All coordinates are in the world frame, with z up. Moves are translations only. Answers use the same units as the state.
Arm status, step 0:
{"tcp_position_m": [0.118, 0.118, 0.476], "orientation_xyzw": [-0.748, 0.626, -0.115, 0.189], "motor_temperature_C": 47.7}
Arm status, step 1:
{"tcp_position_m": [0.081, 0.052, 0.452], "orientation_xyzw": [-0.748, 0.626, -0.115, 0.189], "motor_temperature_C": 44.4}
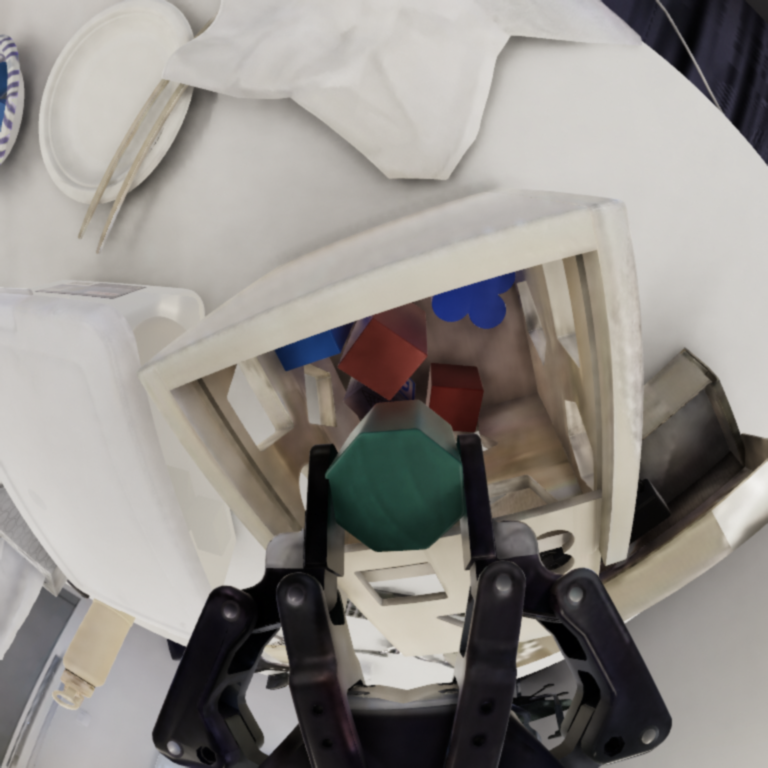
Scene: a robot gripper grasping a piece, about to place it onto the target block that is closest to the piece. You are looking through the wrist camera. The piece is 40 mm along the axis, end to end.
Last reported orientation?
[-0.748, 0.626, -0.115, 0.189]
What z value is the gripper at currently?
0.452 m
